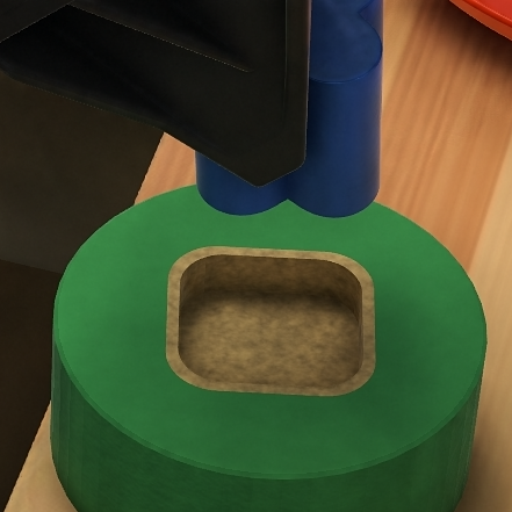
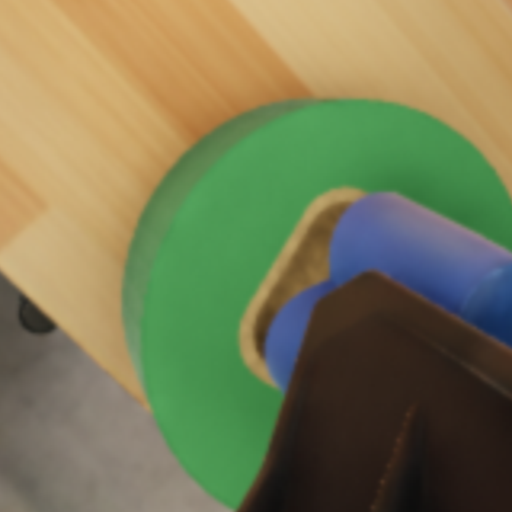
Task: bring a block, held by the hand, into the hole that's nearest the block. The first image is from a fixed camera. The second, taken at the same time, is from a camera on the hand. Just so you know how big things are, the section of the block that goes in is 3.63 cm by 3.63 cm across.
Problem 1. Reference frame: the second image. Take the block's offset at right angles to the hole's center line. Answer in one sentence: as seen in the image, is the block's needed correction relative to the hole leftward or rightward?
Its needed correction is rightward.

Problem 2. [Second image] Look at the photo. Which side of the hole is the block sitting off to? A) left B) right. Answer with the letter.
A

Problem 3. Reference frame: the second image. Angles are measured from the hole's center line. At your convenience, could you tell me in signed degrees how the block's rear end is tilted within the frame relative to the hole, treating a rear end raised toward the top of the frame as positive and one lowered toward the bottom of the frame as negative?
-8°

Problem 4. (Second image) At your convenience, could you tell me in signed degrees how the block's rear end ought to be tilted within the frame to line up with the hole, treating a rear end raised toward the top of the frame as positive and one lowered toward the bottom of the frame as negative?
+8°

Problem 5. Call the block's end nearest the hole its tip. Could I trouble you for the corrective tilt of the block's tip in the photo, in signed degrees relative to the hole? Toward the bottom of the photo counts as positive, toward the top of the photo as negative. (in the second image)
+8°

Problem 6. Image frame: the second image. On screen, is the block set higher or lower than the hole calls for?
higher

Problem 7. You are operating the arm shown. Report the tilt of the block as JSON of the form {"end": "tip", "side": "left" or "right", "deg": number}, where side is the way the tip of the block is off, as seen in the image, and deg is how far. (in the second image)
{"end": "tip", "side": "left", "deg": 4}

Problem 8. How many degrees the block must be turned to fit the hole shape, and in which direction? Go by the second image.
2° counterclockwise
